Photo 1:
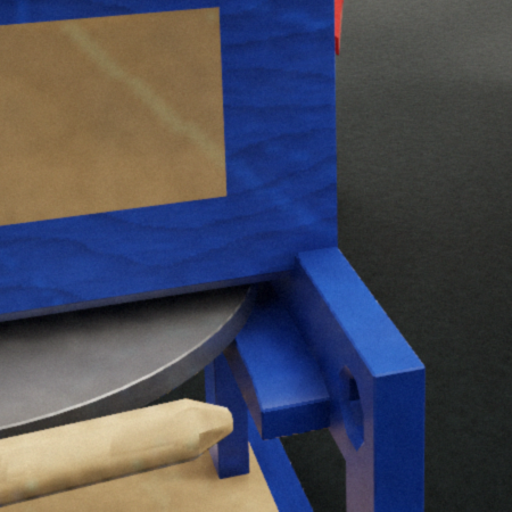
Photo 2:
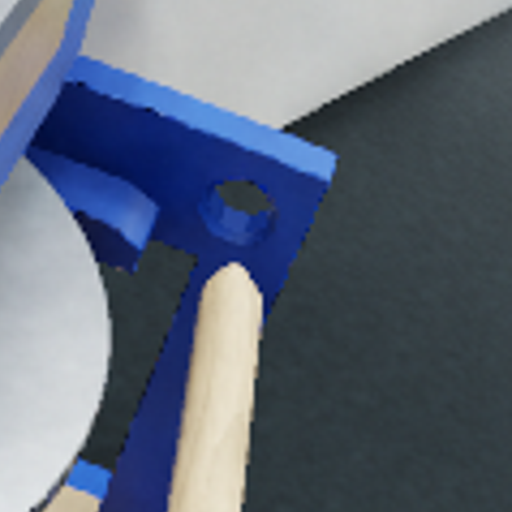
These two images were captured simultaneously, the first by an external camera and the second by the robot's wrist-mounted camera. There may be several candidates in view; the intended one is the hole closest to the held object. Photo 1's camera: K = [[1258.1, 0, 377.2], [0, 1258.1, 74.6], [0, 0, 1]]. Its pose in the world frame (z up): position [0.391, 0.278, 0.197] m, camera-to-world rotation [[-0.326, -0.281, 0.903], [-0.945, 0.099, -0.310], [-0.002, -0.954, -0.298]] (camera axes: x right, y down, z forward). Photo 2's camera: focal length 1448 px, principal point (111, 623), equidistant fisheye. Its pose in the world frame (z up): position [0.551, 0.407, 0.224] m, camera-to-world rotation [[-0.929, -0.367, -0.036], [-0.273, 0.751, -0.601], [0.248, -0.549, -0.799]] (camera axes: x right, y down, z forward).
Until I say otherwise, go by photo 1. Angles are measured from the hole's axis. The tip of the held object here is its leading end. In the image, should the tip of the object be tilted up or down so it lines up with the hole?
down
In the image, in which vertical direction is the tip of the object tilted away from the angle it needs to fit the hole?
Up
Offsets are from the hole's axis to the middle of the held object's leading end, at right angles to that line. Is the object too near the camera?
Yes
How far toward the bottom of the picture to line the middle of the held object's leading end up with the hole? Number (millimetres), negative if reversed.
1.6
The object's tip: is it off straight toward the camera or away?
Away, by 8.0°.
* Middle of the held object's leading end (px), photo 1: (230, 420)
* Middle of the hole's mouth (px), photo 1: (351, 407)
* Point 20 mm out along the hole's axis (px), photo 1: (220, 433)
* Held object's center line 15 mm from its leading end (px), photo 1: (127, 444)
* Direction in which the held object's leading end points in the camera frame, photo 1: [0.89, -0.10, 0.44]
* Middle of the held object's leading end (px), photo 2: (234, 273)
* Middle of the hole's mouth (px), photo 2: (239, 210)
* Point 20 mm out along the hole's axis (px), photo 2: (209, 288)
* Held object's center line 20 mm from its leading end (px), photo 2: (222, 365)
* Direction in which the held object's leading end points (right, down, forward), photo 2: [0.14, -0.77, 0.62]
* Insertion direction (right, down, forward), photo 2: [0.28, -0.76, 0.59]
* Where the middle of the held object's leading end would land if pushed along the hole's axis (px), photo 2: (261, 199)
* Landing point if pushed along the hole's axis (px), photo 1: (356, 395)
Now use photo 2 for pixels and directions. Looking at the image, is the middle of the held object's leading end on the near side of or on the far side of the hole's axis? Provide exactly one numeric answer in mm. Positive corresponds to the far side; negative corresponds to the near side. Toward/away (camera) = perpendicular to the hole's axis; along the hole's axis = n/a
-3.4
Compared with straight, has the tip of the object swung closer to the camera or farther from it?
farther
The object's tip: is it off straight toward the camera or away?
Away, by 2.7°.
